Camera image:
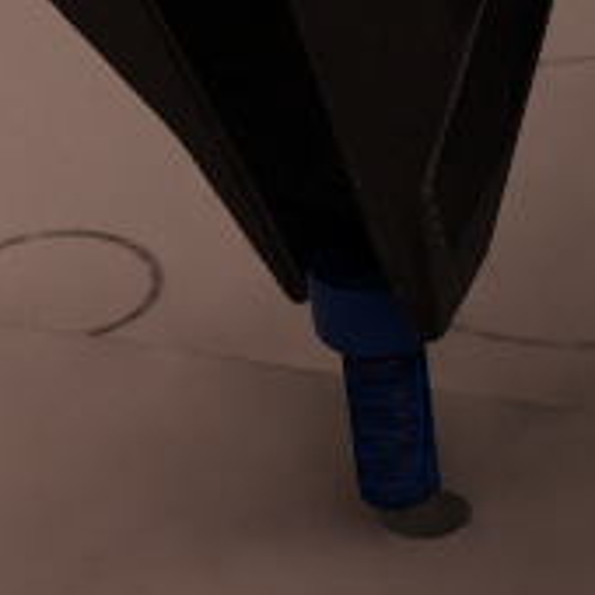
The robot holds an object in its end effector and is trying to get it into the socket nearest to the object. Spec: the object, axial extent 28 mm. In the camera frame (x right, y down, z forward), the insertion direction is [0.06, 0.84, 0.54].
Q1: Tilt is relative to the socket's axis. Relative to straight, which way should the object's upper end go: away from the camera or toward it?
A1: Its upper end should go away from the camera.
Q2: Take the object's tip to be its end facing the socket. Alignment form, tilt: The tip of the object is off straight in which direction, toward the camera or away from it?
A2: The tip is off straight by 4° away from the camera.
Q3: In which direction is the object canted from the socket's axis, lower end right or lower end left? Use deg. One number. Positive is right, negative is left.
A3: 3
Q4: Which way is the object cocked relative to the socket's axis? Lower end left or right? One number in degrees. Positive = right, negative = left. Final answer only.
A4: 3
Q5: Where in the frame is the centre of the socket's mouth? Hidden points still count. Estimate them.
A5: [425, 512]
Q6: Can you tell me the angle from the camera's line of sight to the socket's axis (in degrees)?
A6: 57 degrees
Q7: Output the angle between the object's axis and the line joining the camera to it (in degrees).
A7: 53 degrees
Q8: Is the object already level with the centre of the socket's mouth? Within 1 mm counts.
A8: no
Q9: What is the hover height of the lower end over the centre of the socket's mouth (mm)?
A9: 3.6 mm
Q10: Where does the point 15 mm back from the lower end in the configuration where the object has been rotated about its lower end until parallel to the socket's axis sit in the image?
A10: [390, 358]
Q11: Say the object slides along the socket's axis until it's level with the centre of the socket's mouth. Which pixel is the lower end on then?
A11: [401, 515]
